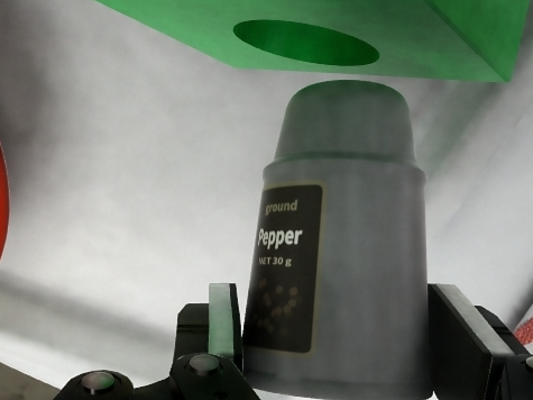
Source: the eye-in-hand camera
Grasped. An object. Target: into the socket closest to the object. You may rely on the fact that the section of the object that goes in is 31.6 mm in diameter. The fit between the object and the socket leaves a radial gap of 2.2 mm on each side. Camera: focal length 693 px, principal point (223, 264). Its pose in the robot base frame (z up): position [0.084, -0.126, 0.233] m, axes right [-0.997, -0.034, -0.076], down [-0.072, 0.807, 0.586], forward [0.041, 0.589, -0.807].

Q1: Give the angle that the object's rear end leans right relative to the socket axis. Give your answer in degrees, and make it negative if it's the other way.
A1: 9
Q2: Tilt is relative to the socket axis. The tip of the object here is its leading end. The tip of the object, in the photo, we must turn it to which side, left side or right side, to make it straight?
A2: right
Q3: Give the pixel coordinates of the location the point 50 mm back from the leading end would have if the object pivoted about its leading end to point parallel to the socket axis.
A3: (304, 294)
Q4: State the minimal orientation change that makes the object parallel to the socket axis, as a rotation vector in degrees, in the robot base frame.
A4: [-7, 5, -7]
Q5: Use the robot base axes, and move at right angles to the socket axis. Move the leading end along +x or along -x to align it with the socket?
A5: +x
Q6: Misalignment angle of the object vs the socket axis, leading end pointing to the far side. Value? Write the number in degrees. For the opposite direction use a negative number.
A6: 6
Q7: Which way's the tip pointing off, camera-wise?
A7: Away from the camera.
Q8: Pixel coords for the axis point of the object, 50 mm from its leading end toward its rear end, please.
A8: (336, 299)
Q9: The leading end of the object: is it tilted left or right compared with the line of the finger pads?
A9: Right
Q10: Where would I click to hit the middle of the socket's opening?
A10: (305, 44)
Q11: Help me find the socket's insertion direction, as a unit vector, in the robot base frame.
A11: [-0.13, -0.84, -0.52]
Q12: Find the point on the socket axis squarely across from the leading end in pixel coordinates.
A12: (297, 83)
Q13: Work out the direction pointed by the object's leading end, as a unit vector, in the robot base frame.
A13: [0.01, -0.78, -0.62]
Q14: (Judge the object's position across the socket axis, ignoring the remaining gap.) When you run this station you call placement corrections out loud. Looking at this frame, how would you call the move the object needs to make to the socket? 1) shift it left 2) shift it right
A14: 1
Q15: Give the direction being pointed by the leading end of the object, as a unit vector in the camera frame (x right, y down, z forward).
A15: [0.06, -1.00, 0.04]
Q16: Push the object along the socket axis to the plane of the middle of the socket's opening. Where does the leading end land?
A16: (356, 52)
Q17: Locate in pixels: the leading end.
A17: (348, 92)
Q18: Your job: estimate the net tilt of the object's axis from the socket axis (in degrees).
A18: 11°
